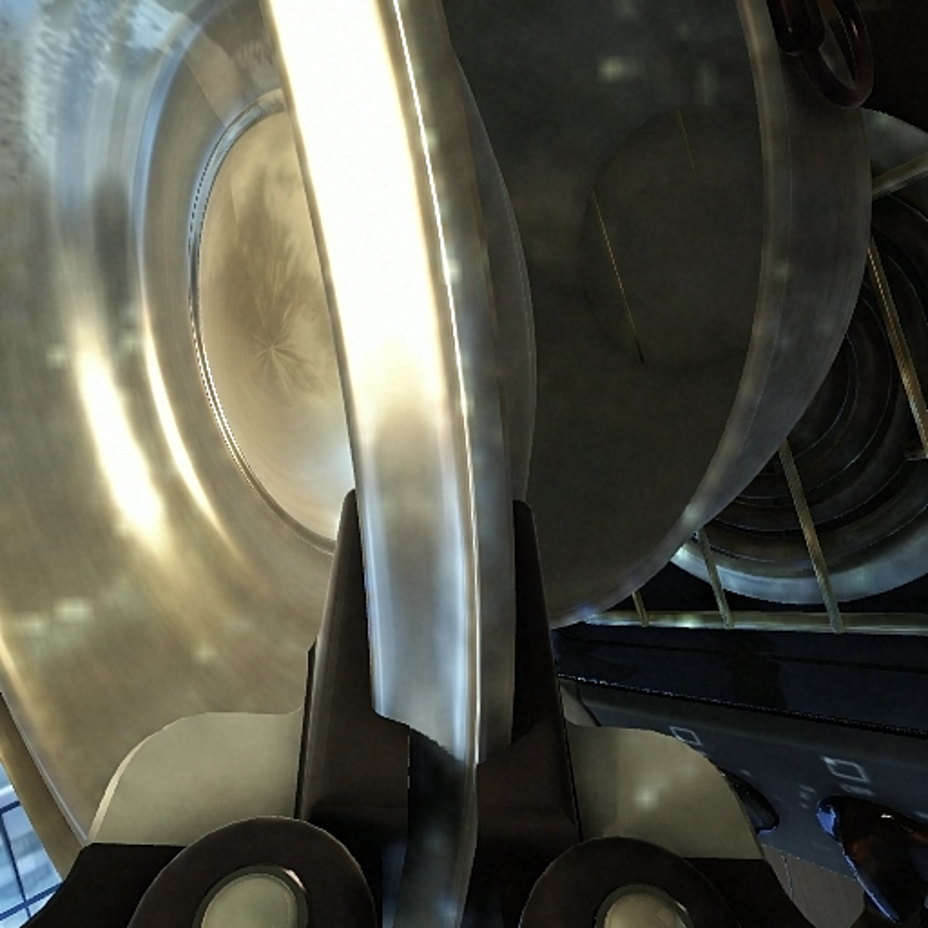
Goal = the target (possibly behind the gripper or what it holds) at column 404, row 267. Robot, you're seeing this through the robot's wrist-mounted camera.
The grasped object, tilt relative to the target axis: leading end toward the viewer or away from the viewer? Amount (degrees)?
8 degrees away
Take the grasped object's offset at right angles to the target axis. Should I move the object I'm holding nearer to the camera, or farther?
I should move it nearer.
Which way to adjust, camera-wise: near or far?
Near.
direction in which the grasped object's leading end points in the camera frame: [0.67, -0.24, 0.70]
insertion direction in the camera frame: [0.77, -0.22, 0.59]
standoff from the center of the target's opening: 25.1 mm
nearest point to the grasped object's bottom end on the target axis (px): (316, 273)
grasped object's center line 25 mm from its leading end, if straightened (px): (210, 354)
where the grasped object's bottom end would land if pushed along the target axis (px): (393, 331)
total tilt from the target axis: 8 degrees
